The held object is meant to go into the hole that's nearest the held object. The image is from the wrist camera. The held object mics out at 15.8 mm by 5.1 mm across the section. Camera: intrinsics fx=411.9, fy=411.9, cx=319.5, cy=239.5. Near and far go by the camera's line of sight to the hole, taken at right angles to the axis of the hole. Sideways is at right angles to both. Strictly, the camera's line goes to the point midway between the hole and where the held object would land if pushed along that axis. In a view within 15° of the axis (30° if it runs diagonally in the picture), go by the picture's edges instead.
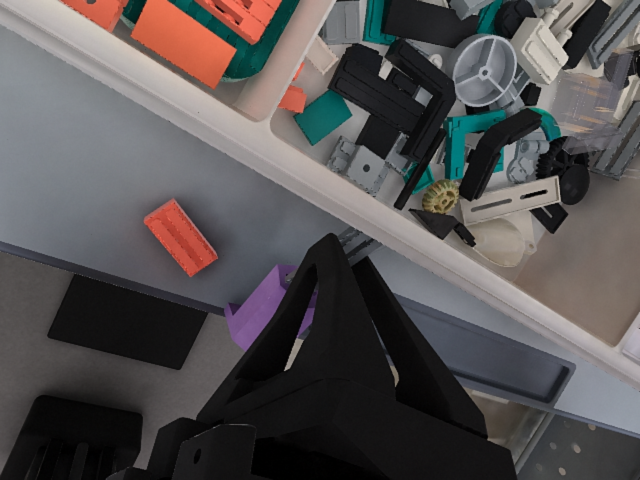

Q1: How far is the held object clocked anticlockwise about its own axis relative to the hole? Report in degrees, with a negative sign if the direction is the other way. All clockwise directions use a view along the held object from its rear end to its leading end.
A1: +10
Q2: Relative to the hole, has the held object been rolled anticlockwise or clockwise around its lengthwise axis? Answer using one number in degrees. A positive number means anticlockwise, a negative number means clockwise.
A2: +10
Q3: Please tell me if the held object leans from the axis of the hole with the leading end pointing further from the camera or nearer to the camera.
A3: Further
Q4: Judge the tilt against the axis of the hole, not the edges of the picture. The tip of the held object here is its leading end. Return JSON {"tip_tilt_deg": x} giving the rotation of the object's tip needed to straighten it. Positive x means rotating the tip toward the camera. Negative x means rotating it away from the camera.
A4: {"tip_tilt_deg": 12}
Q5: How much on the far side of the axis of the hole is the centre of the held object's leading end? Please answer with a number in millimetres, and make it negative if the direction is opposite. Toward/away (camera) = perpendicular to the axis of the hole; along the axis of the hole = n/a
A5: -4.7
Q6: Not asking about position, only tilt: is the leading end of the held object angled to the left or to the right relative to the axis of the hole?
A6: Left
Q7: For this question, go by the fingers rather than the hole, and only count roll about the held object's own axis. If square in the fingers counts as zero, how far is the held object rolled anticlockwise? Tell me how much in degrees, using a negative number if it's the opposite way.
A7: +11
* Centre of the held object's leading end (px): [299, 286]
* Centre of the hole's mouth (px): [301, 285]
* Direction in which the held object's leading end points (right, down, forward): [-0.64, 0.52, 0.56]
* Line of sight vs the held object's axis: 49°
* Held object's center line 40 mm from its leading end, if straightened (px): [357, 221]
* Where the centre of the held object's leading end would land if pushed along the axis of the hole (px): [297, 288]
